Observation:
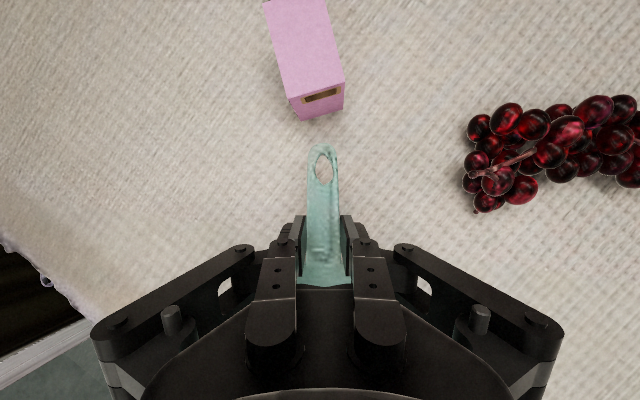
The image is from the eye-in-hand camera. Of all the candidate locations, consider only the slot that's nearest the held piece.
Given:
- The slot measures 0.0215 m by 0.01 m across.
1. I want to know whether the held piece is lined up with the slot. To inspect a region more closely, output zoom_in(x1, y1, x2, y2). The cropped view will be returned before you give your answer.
zoom_in(180, 20, 420, 260)
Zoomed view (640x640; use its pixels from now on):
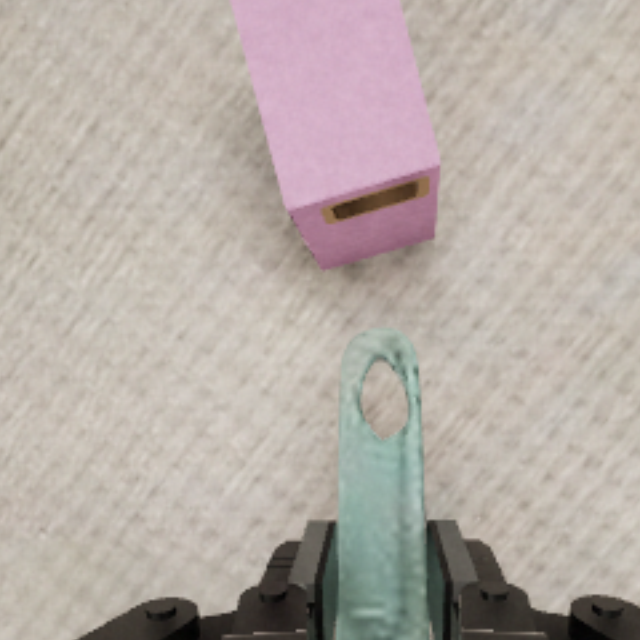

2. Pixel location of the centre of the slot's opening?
(376, 201)

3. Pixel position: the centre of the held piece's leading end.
(380, 329)

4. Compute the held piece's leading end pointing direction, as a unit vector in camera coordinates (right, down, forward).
[-0.01, -1.00, -0.04]

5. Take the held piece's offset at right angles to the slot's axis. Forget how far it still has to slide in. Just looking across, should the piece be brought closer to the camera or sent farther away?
farther away

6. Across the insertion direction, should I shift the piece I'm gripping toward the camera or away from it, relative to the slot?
I should shift it away from the camera.

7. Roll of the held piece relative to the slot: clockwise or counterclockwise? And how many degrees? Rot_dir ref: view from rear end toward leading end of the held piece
clockwise, 4 degrees

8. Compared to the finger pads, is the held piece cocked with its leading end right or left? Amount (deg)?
0 degrees
